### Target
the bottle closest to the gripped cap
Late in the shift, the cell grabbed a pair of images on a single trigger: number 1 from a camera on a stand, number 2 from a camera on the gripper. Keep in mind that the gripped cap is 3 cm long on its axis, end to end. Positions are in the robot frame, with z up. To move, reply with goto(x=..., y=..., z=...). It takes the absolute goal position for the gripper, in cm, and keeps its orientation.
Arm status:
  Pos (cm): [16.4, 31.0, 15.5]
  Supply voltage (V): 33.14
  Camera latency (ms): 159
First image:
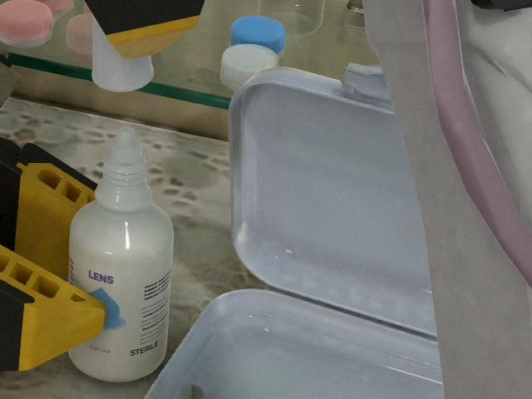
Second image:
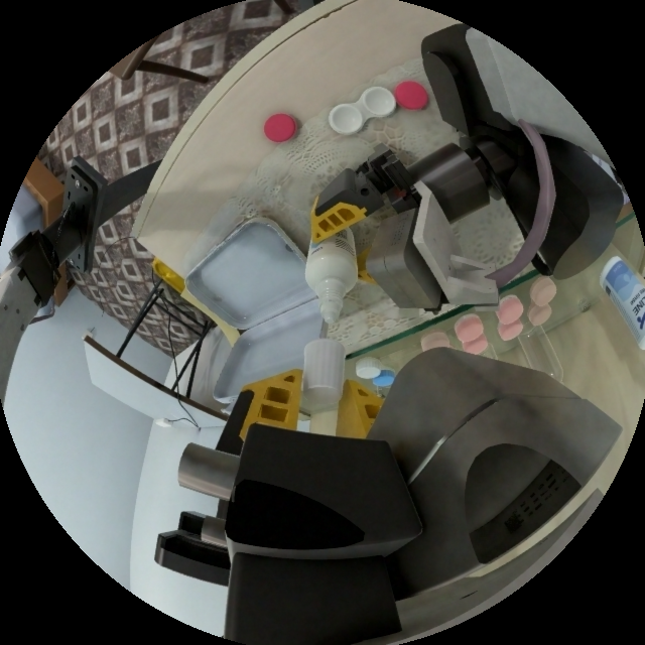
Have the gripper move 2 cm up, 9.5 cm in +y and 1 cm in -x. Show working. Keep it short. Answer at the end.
Now at [16.4, 31.0, 15.5]
Move by [-1.0, 9.5, 2.0]
x: 16.4 - 1.0 = 15.4
y: 31.0 + 9.5 = 40.5
z: 15.5 + 2.0 = 17.5
Answer: goto(x=15.4, y=40.5, z=17.5)
